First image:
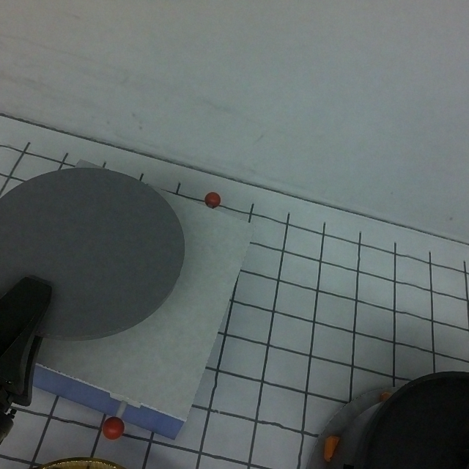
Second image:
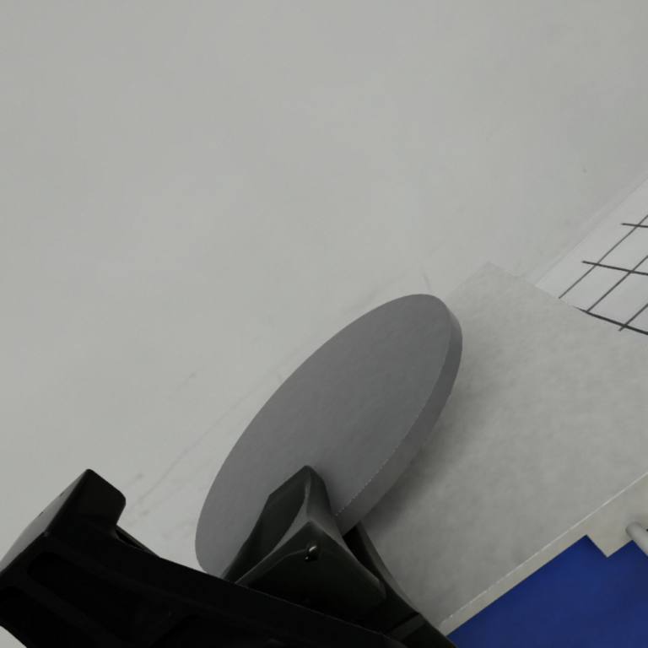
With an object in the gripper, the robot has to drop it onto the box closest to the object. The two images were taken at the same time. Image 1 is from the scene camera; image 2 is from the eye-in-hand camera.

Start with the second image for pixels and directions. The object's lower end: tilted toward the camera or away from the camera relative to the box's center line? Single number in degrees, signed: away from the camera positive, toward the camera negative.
-4
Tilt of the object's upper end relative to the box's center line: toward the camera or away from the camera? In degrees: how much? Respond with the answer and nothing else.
Away, 4°
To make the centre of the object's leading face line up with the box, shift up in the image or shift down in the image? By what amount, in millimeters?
Up, 31.2 mm
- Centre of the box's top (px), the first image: [126, 273]
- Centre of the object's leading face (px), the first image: [84, 247]
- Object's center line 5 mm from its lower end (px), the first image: [84, 243]
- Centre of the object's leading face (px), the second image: [324, 425]
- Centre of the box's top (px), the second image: [421, 425]
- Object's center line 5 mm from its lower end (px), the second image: [317, 418]
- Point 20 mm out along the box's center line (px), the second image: [395, 398]
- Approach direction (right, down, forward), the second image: [0.66, 0.68, 0.31]
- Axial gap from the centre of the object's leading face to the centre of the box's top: 38.3 mm
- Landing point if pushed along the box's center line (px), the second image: [378, 475]
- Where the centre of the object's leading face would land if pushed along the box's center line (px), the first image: [87, 270]
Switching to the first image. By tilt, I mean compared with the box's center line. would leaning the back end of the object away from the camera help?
no
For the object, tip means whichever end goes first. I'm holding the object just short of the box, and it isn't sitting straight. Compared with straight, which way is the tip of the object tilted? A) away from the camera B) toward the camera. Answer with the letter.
B
